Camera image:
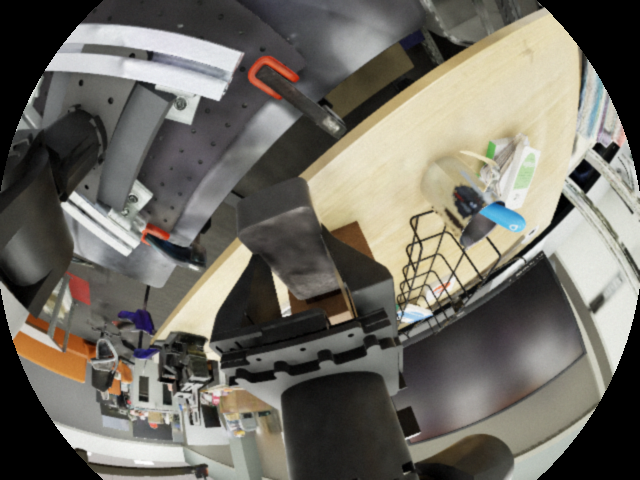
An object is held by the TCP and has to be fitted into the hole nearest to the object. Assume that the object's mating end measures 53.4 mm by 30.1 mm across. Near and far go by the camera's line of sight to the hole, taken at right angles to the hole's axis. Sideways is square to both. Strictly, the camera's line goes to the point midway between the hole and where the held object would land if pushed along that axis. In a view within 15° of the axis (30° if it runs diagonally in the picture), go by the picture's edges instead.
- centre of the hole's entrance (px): [327, 284]
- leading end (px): [319, 282]
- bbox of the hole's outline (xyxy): [301, 264, 352, 303]
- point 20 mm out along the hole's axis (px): [321, 276]
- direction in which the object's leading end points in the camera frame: [0.24, 0.54, 0.81]
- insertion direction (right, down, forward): [0.33, 0.56, 0.76]
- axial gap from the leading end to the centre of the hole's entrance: 5 mm
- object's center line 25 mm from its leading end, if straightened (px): [311, 271]
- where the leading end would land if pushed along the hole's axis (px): [321, 283]
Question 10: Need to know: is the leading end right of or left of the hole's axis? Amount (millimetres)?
5 mm left
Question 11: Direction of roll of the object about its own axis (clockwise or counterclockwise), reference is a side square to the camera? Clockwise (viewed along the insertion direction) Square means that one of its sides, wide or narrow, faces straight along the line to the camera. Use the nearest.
clockwise
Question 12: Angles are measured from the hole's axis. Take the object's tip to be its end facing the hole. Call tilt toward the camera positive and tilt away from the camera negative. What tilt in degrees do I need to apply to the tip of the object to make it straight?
+5°
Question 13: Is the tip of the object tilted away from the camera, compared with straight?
Yes
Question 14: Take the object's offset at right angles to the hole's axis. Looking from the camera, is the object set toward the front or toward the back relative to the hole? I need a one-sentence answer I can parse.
It is set toward the back.
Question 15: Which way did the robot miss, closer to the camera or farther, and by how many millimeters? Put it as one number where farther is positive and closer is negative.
+5 mm
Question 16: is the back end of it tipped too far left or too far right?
right
